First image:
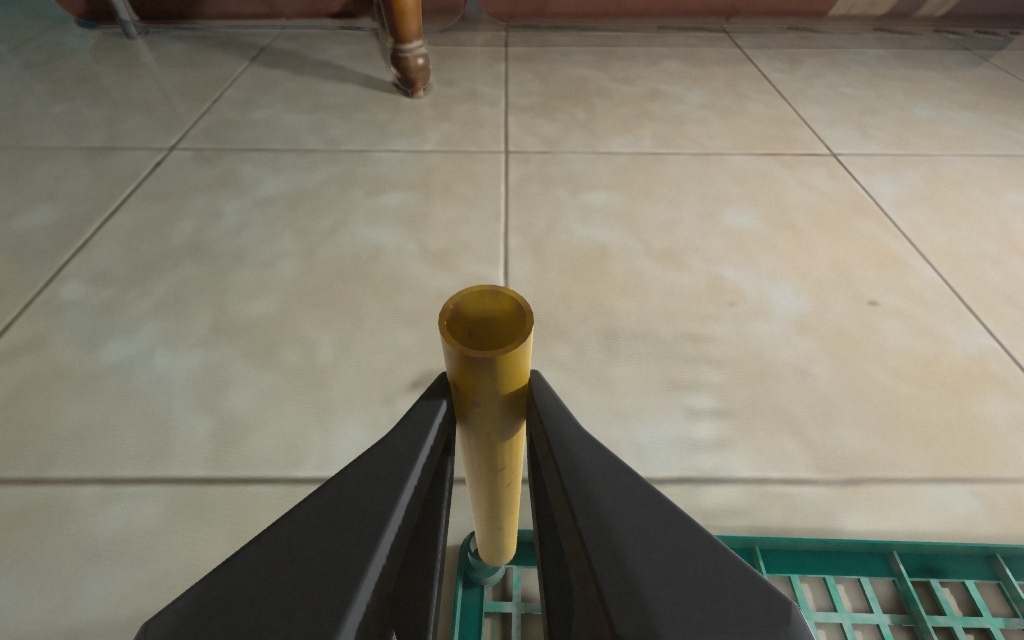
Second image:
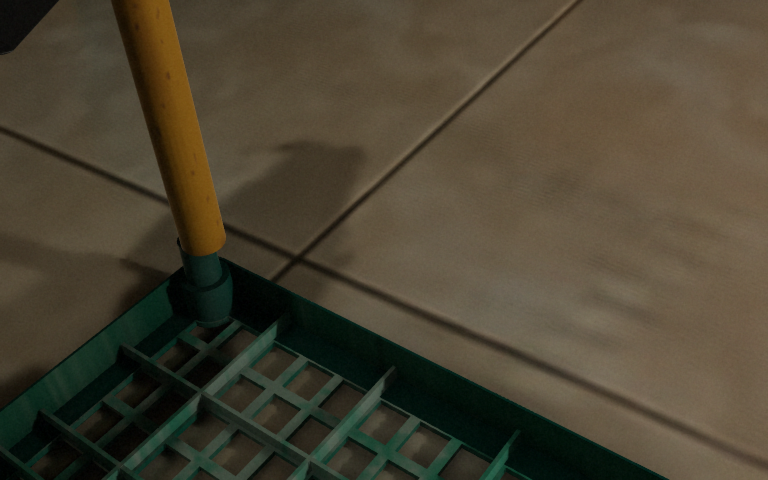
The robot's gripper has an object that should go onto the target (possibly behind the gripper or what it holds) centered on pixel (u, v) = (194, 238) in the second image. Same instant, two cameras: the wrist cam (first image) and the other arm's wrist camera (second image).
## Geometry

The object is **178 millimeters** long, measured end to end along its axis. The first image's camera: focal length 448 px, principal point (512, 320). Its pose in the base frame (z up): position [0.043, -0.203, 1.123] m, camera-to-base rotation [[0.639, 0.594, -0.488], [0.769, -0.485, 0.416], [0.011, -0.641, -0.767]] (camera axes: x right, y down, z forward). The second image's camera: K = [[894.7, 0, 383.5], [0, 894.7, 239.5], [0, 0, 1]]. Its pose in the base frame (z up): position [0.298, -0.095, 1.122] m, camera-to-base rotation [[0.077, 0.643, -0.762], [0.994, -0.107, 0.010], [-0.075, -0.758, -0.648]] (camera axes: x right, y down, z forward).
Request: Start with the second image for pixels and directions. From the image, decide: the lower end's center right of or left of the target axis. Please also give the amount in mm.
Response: right, 3.6 mm
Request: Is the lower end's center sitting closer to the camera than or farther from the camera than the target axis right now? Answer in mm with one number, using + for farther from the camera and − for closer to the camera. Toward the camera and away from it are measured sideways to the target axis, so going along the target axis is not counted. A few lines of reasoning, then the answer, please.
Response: The second image: lower end at (203, 241), target at (194, 238)
The first image: lower end at (496, 545), target at (481, 544)
Let g be the gap along the axis, d the offset away from the second image's camera, and s the offset to the right in the second image
s ≈ 3.6 mm
In the second image it looks -2.3 mm out along the axis: 0.79 g + 0.62 d = -2.3
In the first image it looks 7.4 mm across the axis (right is positive): -0.67 d + 0.75 s = 7.4
Solving: g = 2.6 mm, d = -7.0 mm
Answer: -7.0
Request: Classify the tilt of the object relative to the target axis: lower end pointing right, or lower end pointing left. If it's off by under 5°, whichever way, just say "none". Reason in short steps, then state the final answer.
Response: Lower end at (203, 241)
50 mm back along its center line: (178, 146)
If it were straight, that would be at (178, 146)
The difference has a component of 0.6 px right
At about 2.55 px/mm, that's 0.6 / 2.55 = 0.2 mm
Its rear end leans asin(0.2 / 50) = 0° that way
Answer: none
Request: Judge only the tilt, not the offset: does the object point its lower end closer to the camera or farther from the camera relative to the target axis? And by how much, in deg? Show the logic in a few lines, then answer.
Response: If it were straight, the object would be seen about 52° from end-on
It's seen about 52° from end-on
Its rear end leans 52 - 52 = 0°
Answer: 0°
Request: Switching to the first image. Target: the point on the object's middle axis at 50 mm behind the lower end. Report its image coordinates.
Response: (495, 514)
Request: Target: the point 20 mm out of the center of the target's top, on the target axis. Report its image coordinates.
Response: (480, 533)
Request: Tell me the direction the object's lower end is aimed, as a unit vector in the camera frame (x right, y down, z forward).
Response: [-0.01, 0.64, 0.76]
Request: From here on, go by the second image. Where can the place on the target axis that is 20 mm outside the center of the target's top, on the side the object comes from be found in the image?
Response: (184, 203)
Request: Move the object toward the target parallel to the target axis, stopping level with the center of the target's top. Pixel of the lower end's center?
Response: (205, 245)
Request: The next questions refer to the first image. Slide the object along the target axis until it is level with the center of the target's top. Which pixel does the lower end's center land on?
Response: (497, 546)
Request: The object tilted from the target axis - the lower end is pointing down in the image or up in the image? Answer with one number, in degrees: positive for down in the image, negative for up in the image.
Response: 0
